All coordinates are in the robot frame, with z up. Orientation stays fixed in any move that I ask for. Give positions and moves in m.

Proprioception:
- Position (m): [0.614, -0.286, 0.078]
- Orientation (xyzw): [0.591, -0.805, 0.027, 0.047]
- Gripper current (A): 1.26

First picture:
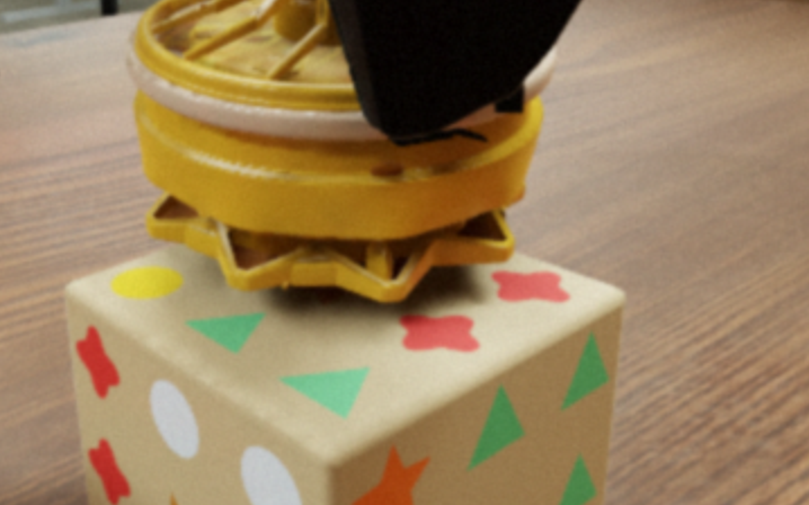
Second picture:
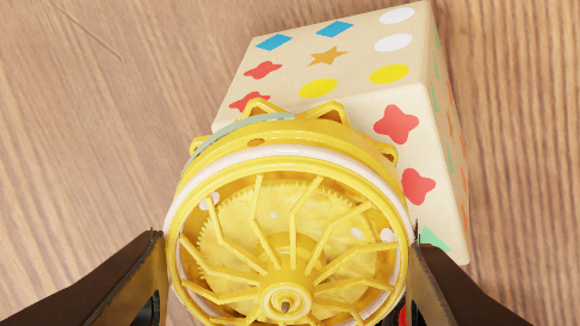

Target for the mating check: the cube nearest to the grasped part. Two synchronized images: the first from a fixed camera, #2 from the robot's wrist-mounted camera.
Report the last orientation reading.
[0.591, -0.805, 0.027, 0.047]
